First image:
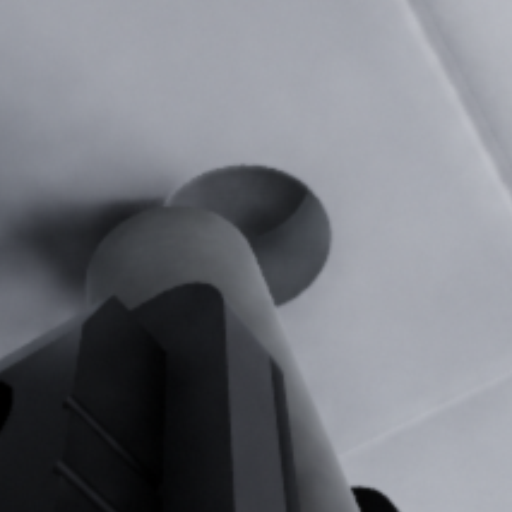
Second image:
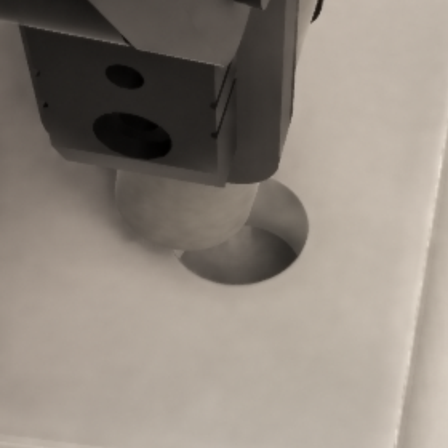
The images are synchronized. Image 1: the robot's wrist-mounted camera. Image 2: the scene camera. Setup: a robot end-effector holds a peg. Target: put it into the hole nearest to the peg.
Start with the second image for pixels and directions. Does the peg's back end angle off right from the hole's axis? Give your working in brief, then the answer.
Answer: Leading end at (184, 196)
10 mm back along its center line: (194, 152)
If it were straight, that would be at (181, 150)
The difference has a component of 13.4 px right
At about 9.02 px/mm, that's 13.4 / 9.02 = 1.5 mm
Its back end leans asin(1.5 / 10) = 9° that way, so its leading end points left
So: yes

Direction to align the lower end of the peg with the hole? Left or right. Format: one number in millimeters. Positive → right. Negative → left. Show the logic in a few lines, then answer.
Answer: Leading end at (184, 196), hole at (239, 225)
Gap along the axis ≈ 2.1 mm
Pushed straight in, it lands at (185, 205)
Its miss has a component of 53.1 px left
Scale that way ≈ 8.36 px/mm
Offset = 53.1 / 8.36 = 6.4 mm
So: 6.4

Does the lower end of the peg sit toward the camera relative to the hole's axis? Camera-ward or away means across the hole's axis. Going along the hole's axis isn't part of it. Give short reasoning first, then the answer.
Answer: The second image: leading end at (184, 196), hole at (239, 225)
The first image: leading end at (172, 280), hole at (242, 244)
Let g be the gap along the axis, d the offset away from the second image's camera, and s the offset to the right in the second image
s ≈ -6.4 mm
In the second image it looks 3.8 mm out along the axis: 0.53 g + 0.85 d + 0.03 s = 3.8
In the first image it looks 2.6 mm out along the axis: 0.55 g - 0.62 d - 0.56 s = 2.6
Solving: g = 2.1 mm, d = 3.4 mm
So: no
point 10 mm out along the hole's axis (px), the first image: (250, 307)
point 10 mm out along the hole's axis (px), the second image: (239, 182)
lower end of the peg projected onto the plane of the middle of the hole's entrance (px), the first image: (172, 268)

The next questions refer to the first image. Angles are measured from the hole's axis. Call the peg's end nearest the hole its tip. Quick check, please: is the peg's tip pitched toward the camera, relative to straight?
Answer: No

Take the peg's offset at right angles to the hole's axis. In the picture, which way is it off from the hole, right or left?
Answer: left

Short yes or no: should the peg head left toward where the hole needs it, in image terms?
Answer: No
